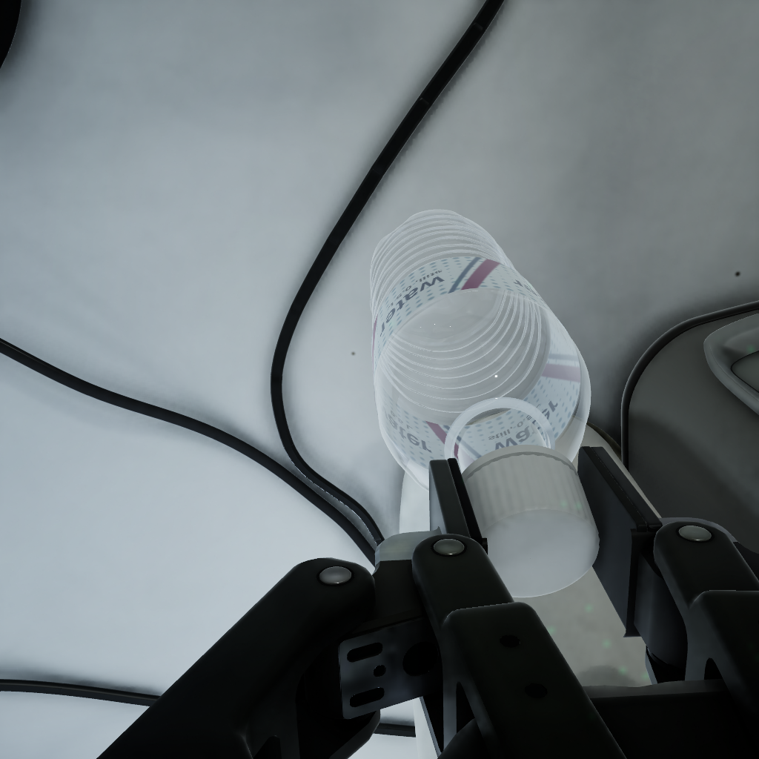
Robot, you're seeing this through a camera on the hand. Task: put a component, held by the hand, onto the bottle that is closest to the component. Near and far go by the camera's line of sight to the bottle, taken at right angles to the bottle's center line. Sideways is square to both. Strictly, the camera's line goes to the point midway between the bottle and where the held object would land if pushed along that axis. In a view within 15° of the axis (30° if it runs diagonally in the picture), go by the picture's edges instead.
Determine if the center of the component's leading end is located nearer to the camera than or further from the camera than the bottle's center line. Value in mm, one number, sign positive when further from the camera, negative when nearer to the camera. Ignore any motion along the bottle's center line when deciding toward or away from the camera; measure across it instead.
-6.7
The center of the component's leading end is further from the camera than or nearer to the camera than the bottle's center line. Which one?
nearer
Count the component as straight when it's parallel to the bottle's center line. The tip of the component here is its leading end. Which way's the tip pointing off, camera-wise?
Toward the camera.
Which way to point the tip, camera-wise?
Away from the camera.
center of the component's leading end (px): [516, 492]
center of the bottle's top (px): [511, 482]
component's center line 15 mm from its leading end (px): [530, 545]
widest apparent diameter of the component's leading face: 127 px
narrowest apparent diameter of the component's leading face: 89 px
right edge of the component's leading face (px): [577, 474]
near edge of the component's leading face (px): [498, 448]
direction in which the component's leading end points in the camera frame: [-0.05, -0.59, 0.80]
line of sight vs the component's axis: 46 degrees
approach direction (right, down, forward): [-0.03, -0.39, 0.92]
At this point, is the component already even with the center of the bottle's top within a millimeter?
no
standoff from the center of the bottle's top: 15.1 mm
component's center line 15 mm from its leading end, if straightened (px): [530, 531]
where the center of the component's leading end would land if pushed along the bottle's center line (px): [503, 459]
